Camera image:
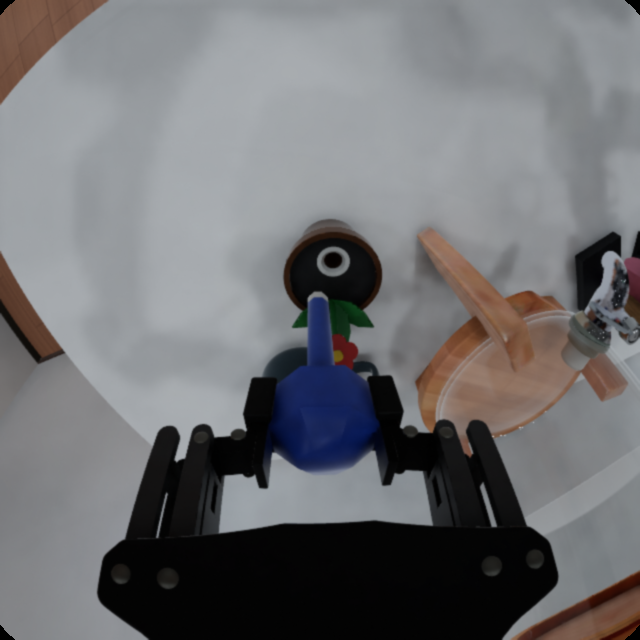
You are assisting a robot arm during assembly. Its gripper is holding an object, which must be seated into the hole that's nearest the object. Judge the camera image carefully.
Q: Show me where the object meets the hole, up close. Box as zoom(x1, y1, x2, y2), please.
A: zoom(230, 200, 390, 360)
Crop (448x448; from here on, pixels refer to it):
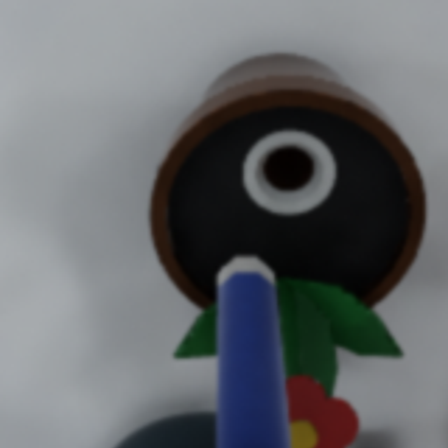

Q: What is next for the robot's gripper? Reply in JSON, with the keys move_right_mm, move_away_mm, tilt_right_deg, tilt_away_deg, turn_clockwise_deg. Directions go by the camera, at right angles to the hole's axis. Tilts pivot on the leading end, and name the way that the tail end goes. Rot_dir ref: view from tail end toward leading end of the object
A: {"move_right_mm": 10.5, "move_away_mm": 5.2, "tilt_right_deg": -1, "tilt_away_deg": 1, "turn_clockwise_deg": 0}
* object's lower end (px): (245, 276)
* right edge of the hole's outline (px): (321, 171)
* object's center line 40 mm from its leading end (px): (252, 420)
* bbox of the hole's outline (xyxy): [258, 144, 320, 201]
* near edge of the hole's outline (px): (287, 144)
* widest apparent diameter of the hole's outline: 63 px
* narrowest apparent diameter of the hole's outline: 57 px
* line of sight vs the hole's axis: 24.9 deg
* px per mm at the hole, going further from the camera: 3.8
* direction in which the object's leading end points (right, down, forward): [-0.03, -0.57, 0.82]
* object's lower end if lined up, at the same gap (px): (304, 296)
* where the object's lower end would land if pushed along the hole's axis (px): (243, 156)
